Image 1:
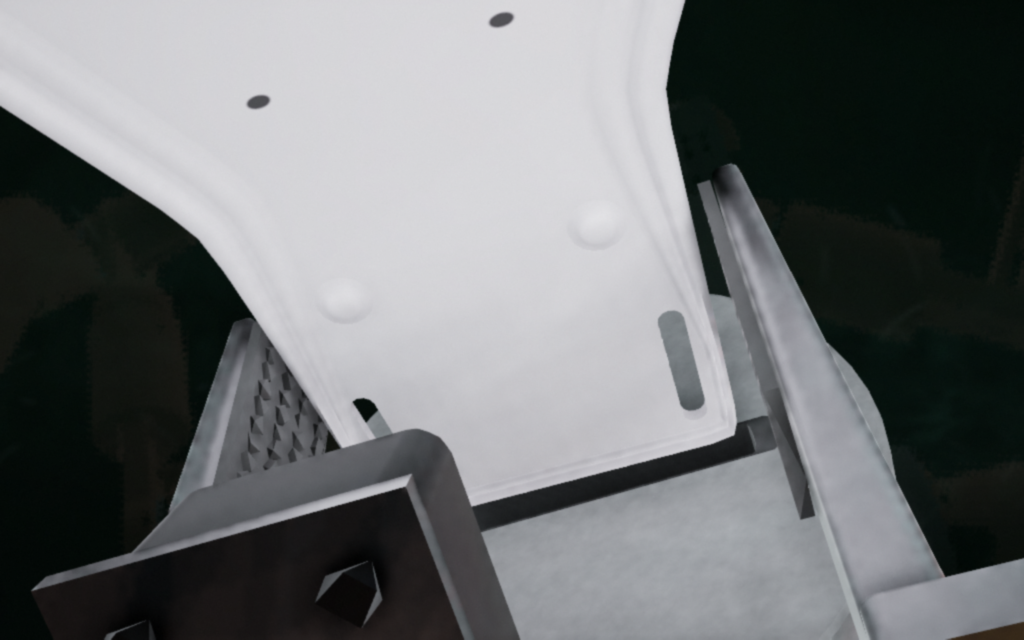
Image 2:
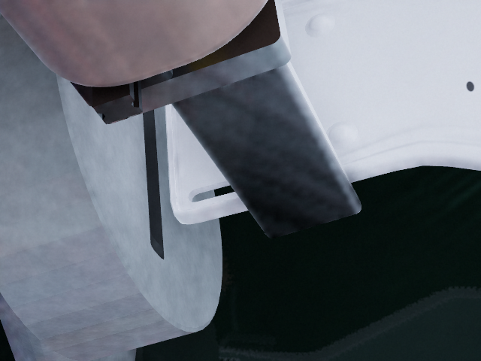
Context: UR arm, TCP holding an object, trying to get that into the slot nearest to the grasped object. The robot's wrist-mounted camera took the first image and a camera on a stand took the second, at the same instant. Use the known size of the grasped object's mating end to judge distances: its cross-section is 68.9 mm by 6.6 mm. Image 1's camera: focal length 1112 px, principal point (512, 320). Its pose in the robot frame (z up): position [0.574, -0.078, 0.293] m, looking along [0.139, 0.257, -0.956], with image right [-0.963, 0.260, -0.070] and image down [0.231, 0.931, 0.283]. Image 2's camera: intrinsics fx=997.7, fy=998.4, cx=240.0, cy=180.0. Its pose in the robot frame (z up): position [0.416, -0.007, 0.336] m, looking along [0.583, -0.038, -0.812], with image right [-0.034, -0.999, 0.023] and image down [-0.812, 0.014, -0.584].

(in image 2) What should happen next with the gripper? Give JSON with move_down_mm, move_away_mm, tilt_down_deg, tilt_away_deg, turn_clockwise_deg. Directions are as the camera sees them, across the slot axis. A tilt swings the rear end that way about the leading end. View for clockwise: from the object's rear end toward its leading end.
{"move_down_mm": 1.5, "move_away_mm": 1.8, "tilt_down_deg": 0, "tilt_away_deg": 0, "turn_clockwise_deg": -1}
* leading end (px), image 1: (561, 472)
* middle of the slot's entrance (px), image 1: (571, 488)
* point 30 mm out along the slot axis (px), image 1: (520, 375)
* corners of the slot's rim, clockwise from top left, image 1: (399, 522), (748, 421), (758, 451), (398, 553)
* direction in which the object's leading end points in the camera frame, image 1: [0.32, 0.74, 0.59]
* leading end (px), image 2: (169, 130)
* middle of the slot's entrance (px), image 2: (150, 142)
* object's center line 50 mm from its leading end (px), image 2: (330, 79)
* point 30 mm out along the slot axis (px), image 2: (244, 111)
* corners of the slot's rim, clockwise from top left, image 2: (139, 47), (150, 62), (162, 248), (150, 235)
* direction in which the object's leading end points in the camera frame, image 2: [-0.93, 0.28, 0.24]
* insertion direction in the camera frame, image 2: [-0.93, 0.29, 0.23]
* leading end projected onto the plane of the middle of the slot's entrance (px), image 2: (147, 137)
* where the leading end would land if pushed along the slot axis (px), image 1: (573, 497)
